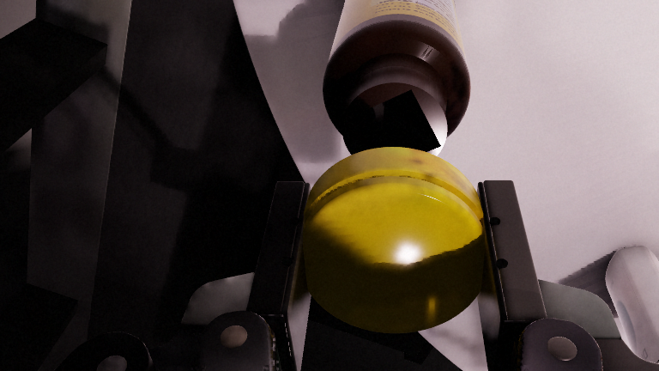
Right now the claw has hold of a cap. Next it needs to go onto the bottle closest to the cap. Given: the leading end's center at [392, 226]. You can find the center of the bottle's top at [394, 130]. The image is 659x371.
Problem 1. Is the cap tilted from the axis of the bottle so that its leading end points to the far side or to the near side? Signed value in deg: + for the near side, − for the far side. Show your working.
Leading end at [392, 226]
10 mm back along its center line: [391, 254]
If it were straight, that would be at [391, 255]
The difference has a component of 1.5 px to the near side
At about 3.64 px/mm, that's 1.5 / 3.64 = 0.4 mm
Its tail end leans asin(0.4 / 10) = 2° that way, so its leading end points to the far side
=> -2

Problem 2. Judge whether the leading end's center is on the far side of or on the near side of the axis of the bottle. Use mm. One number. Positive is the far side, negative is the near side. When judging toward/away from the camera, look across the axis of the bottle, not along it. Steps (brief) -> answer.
Leading end at [392, 226], bottle at [394, 130]
Gap along the axis ≈ 52.4 mm
Pushed straight on, it lands at [396, 115]
Its miss has a component of 15.3 px to the near side
Scale that way ≈ 2.97 px/mm
Offset = 15.3 / 2.97 = 5.2 mm
=> -5.2

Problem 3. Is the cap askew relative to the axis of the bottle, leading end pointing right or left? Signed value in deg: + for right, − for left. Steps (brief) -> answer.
Leading end at [392, 226]
10 mm back along its center line: [391, 254]
If it were straight, that would be at [391, 255]
The difference has a component of 0.8 px right
At about 4.83 px/mm, that's 0.8 / 4.83 = 0.2 mm
Its tail end leans asin(0.2 / 10) = 1° that way, so its leading end points left
=> -1

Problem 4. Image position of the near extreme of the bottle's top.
[395, 81]

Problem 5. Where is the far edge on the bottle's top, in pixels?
[392, 175]

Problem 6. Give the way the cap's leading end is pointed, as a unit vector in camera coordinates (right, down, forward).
[0.09, -0.53, 0.84]

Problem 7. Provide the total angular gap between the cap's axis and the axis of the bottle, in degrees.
3 degrees
